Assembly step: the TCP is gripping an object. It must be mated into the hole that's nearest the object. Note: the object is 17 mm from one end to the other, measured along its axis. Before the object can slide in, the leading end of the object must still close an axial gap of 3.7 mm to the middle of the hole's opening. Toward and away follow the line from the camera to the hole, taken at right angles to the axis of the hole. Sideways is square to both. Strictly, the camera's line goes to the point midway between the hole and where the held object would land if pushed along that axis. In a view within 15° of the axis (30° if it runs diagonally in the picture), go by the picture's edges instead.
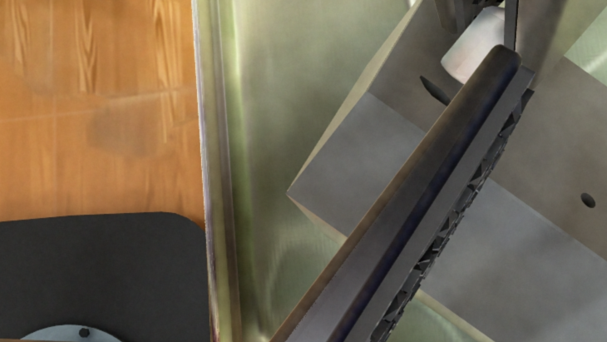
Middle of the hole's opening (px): [437, 93]

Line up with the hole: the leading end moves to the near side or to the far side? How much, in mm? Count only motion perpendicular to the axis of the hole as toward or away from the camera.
Near side, 1.7 mm

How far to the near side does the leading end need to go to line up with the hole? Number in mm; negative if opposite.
1.7
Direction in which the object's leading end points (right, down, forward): [-0.41, 0.60, 0.69]
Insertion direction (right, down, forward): [-0.42, 0.58, 0.69]
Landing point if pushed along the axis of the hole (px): [442, 89]
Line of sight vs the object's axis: 56°
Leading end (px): [453, 76]
